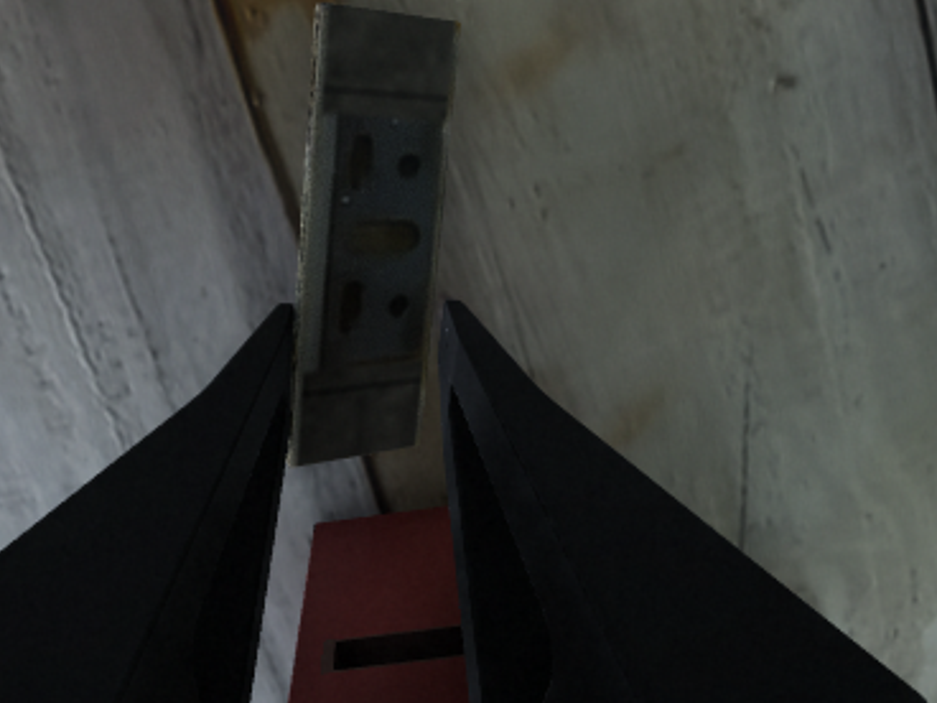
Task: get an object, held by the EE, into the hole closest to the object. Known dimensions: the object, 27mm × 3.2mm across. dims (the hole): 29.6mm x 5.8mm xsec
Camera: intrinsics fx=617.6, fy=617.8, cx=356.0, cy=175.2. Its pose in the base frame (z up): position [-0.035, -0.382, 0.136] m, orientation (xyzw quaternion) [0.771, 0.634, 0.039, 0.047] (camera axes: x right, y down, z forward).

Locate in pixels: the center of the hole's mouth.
(415, 645)
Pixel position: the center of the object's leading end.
(354, 452)
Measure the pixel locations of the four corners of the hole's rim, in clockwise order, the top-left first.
(335, 641), (495, 621), (501, 650), (333, 670)
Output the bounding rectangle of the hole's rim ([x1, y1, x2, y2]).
[333, 621, 501, 670]
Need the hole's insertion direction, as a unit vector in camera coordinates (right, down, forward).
[0.17, 0.98, 0.12]
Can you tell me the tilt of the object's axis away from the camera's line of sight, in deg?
59
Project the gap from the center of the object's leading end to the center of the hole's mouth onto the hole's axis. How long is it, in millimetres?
31 mm
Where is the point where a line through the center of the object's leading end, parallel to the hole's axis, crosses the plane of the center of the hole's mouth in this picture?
(382, 599)
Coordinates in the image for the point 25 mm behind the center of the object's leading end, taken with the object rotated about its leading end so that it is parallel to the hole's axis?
(331, 328)
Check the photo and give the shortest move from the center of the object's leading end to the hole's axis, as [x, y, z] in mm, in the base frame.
[0.1, 5.6, 11.4]
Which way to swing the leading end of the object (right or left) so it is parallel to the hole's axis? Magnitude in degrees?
14° right
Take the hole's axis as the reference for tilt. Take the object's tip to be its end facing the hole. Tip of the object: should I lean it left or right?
Right.
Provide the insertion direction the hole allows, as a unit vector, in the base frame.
[1.00, -0.02, 0.00]
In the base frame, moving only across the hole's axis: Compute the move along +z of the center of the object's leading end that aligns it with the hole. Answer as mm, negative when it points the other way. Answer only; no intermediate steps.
11
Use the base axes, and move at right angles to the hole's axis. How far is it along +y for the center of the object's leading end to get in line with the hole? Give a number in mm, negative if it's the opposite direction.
6
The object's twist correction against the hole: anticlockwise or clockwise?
The twist correction is clockwise.
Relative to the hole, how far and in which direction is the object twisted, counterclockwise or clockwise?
It's twisted 25° counterclockwise.
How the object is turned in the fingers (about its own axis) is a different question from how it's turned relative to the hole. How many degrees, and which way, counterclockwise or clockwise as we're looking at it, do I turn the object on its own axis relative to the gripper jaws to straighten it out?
24 degrees clockwise
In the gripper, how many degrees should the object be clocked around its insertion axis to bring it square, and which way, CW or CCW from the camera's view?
24° CW
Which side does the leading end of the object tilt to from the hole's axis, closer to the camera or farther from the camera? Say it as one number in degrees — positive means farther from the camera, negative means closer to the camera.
2
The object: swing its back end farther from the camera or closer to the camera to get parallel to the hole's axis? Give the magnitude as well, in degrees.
2° farther
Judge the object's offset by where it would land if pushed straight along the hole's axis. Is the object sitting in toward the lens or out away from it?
out
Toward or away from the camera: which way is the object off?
Away from the camera
